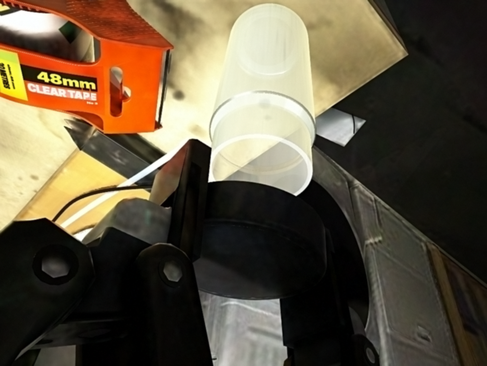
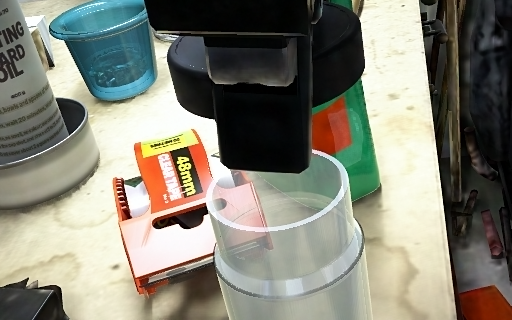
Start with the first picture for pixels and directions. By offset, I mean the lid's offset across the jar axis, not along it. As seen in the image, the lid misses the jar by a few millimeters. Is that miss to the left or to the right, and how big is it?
To the left, 4.1 mm

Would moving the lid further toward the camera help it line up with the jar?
No
